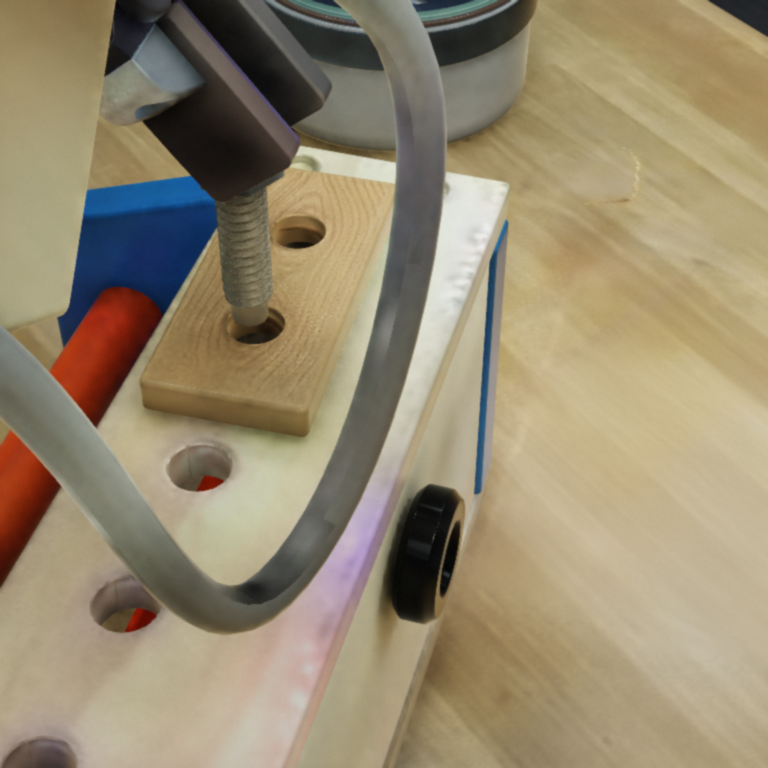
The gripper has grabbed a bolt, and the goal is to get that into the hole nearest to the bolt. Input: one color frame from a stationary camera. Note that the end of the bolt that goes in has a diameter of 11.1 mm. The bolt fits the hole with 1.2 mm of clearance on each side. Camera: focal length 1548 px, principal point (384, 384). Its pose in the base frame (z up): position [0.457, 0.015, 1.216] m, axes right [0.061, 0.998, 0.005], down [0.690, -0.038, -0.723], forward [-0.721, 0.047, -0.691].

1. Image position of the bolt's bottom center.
(250, 316)
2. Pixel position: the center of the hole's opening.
(255, 324)
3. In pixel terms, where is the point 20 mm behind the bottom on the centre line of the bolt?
(244, 249)
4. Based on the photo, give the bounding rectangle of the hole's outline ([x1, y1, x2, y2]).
[226, 305, 283, 343]
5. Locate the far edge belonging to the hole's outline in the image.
(253, 305)
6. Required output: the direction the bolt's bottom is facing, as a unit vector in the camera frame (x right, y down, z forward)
[0.00, 0.71, 0.70]
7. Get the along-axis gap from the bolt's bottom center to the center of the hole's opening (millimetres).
6
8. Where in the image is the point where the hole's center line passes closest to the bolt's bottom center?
(253, 304)
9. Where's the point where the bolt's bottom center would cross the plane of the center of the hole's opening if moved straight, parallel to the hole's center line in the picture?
(251, 335)
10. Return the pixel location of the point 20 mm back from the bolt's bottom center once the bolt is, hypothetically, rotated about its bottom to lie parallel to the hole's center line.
(245, 248)
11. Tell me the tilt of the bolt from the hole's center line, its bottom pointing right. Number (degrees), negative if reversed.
0
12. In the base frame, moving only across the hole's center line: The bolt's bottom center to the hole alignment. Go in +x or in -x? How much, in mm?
4 mm -x
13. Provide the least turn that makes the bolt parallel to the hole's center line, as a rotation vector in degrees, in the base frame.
[0, -1, 0]
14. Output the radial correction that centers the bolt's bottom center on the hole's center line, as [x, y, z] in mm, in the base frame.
[-4.1, 0.8, 0.0]
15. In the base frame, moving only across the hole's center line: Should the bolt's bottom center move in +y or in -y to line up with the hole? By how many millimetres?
1 mm +y
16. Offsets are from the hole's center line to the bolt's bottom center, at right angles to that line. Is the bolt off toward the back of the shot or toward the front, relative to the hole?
Toward the front
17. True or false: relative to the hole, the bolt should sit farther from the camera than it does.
True
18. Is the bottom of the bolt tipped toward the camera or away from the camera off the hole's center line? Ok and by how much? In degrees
1° away
